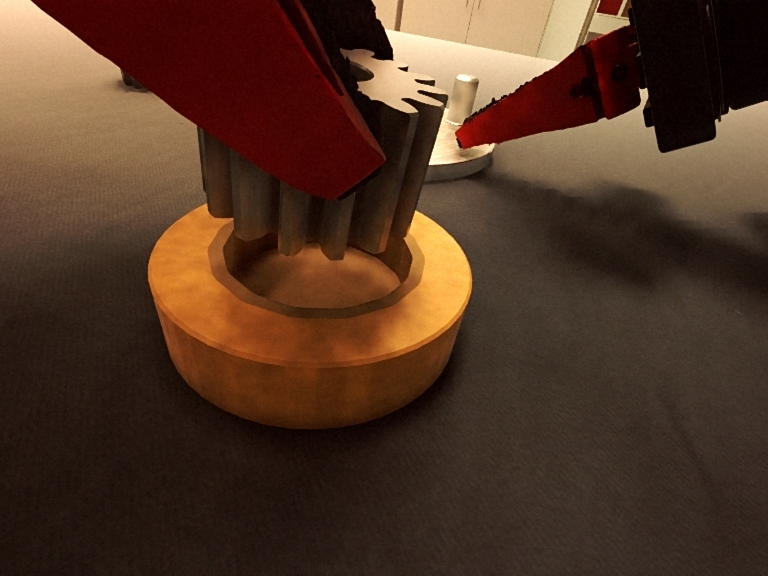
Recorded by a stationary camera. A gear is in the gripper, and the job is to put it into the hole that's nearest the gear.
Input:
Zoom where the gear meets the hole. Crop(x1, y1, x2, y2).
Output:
crop(90, 60, 530, 500)
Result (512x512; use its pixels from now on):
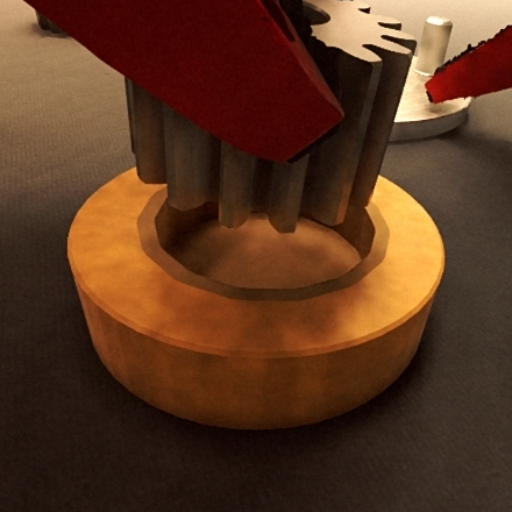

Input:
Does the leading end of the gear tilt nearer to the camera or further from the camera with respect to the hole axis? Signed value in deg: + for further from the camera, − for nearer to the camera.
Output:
4

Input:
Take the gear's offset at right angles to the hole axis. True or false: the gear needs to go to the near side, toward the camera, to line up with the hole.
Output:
False

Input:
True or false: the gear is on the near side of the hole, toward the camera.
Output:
True

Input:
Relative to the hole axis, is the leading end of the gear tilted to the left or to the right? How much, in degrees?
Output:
Left, 4 degrees
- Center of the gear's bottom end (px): (261, 161)
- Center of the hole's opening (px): (269, 218)
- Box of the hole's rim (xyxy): [155, 170, 373, 288]
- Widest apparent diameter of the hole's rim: 218 px
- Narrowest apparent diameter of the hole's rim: 118 px
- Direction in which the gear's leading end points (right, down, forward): [-0.20, 0.74, 0.64]
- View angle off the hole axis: 58 degrees

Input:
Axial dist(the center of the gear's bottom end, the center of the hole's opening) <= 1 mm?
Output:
No
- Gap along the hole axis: 14 mm
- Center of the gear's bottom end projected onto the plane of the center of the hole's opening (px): (259, 226)
